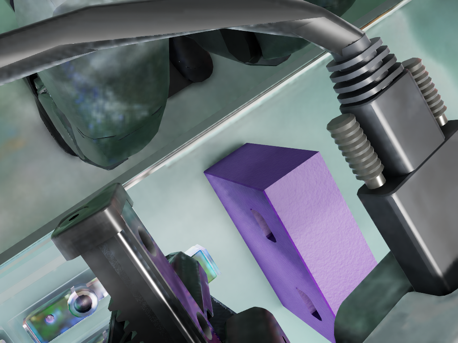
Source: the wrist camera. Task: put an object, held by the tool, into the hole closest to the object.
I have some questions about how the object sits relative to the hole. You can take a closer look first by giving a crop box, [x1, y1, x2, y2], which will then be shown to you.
[160, 160, 300, 300]
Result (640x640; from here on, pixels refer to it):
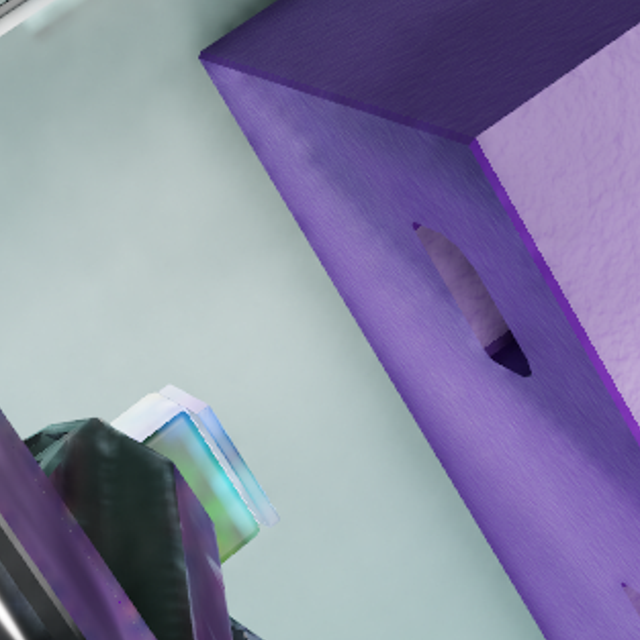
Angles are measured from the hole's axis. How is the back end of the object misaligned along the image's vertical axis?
Tilted down
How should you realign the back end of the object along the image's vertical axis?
Tilt it up
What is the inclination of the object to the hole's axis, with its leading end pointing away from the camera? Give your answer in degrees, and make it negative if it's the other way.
4
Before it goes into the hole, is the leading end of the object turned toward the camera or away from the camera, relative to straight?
away
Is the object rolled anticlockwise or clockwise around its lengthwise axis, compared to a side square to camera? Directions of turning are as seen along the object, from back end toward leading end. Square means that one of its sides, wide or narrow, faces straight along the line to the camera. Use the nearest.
Clockwise
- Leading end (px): (225, 450)
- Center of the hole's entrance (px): (474, 302)
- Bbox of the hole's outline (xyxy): [411, 223, 531, 377]
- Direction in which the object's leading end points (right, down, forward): [0.76, -0.56, 0.32]
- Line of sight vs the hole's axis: 76°
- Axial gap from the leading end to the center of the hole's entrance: 23.6 mm
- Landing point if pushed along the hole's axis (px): (462, 281)
